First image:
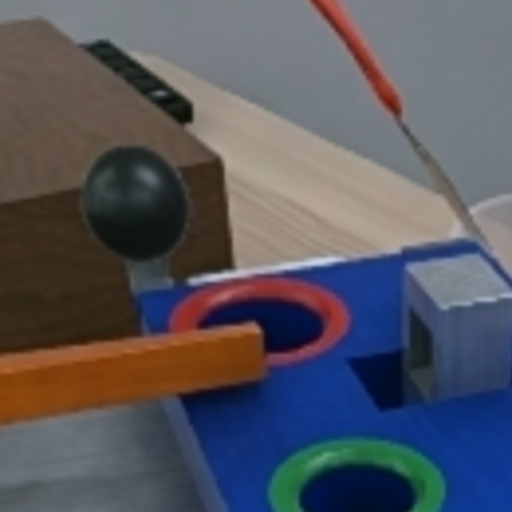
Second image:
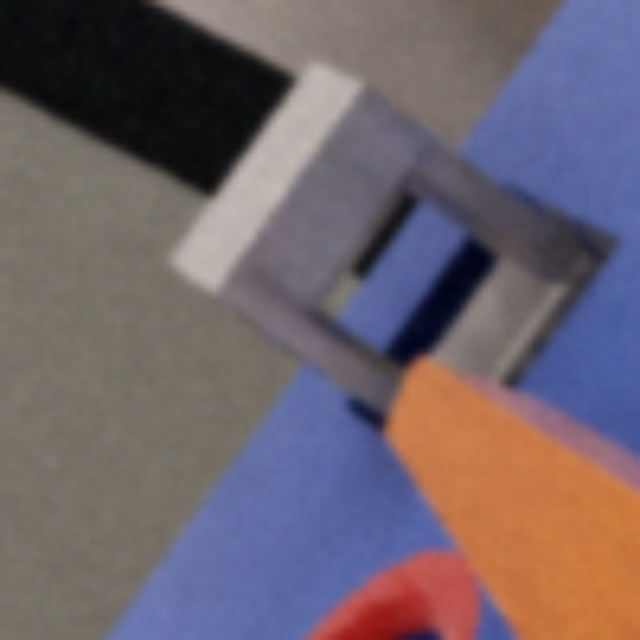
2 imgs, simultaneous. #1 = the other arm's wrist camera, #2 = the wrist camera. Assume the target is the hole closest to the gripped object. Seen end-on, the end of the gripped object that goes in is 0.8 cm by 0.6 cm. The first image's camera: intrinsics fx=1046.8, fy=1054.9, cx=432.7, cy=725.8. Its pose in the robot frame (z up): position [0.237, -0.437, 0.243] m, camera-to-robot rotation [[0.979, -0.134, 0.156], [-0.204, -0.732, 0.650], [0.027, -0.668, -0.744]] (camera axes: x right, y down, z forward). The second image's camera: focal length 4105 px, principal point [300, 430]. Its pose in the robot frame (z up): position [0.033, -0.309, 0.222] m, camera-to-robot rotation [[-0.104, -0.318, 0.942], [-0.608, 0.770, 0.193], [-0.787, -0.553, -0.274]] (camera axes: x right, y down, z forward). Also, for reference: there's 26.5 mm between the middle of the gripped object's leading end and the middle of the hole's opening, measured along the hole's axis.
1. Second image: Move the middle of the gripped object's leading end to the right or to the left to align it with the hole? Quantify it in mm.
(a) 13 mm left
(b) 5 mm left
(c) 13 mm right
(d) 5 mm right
d

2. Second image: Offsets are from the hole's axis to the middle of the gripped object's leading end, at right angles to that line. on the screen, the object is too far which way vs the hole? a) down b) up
a

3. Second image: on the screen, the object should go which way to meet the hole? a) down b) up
b

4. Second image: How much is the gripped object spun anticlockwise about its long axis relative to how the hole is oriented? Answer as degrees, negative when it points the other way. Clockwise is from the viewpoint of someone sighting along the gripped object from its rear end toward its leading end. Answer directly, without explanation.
+14

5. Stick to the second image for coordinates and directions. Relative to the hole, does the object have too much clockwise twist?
No.
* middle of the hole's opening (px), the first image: [420, 353]
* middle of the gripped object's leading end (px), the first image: [262, 350]
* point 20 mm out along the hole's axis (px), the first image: [309, 373]
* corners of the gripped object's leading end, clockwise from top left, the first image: [255, 322], [263, 329], [270, 378], [262, 370]
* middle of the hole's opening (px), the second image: [439, 299]
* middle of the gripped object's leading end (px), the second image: [462, 419]
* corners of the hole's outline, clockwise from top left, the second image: [413, 181], [557, 286], [464, 414], [319, 312]
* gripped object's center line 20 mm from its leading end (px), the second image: [561, 484]
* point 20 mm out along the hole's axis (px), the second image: [523, 353]
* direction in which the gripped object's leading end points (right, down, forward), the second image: [-0.21, -0.17, 0.96]
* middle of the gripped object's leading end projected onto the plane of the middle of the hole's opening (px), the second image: [357, 341]
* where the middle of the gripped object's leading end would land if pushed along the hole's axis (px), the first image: [410, 325]

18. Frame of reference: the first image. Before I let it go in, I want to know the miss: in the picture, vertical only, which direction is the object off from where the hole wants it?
Up

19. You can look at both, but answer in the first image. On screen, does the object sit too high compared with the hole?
Yes
